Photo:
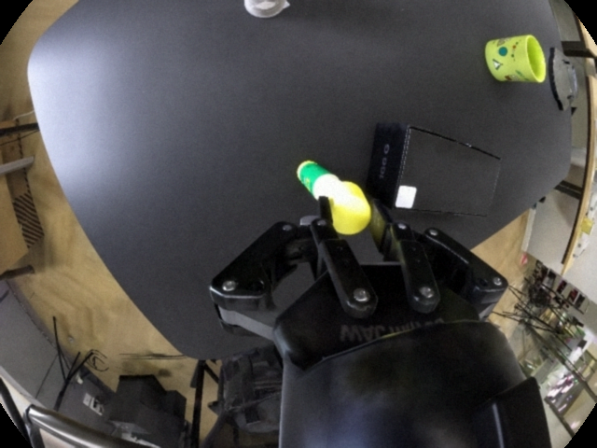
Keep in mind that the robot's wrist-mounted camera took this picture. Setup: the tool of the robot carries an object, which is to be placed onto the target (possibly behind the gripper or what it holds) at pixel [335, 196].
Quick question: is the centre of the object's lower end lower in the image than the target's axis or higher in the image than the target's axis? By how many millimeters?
3 mm higher
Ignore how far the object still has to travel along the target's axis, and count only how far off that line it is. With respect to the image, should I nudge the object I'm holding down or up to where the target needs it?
down
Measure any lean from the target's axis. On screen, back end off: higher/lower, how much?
Lower, 6°
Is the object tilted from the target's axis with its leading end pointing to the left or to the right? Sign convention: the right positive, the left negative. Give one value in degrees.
12
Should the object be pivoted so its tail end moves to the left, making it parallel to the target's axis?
No
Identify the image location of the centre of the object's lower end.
(344,199)
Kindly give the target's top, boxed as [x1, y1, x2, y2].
[321, 182, 349, 209]
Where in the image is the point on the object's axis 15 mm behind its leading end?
(347,207)
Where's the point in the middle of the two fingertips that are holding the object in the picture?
(347,209)
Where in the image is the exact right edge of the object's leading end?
(363,200)
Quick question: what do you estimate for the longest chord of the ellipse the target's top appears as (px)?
28
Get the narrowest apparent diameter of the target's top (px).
25
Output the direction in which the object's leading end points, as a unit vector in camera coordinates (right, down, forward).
[0.03, -0.49, 0.87]
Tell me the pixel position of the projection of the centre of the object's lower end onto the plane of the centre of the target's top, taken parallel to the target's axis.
(336,193)
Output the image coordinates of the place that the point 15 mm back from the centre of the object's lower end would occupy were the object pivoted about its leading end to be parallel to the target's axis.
(351,205)
